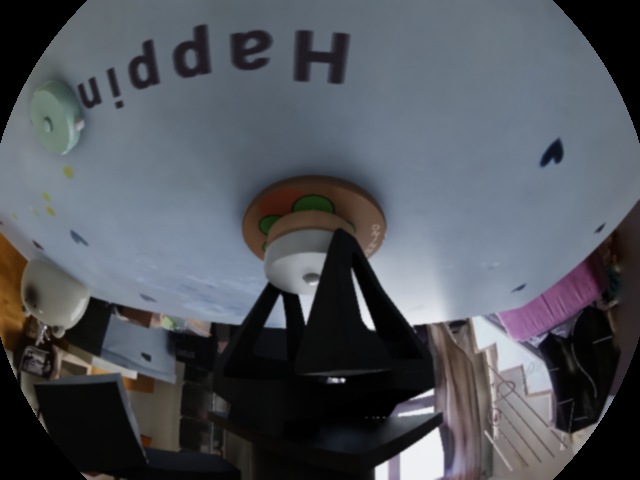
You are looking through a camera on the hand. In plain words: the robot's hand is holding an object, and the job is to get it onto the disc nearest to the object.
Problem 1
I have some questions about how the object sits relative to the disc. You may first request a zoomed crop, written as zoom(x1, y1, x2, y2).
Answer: zoom(220, 170, 420, 370)
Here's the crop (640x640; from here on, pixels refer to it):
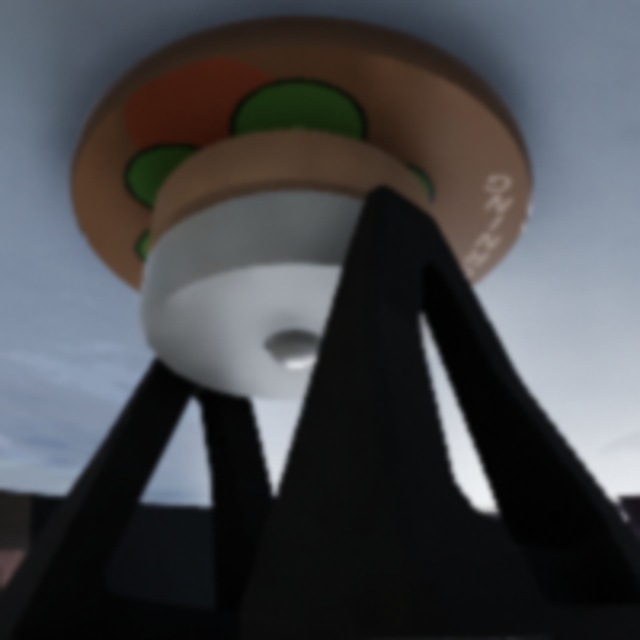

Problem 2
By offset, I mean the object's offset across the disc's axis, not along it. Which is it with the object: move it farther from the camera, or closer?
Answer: Move it farther from the camera, 2 mm.

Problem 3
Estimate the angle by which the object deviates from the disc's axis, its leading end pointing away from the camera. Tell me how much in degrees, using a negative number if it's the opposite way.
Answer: -1

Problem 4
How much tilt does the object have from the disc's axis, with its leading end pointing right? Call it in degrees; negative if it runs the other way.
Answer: -1
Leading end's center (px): [294, 274]
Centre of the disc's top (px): [292, 278]
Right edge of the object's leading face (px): [432, 273]
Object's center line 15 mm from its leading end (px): [294, 344]
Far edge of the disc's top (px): [292, 347]
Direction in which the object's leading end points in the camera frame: [-0.03, -0.80, 0.59]
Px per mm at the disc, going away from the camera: 2.8
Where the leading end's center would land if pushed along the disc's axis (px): [294, 271]
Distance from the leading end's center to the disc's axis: 2 mm
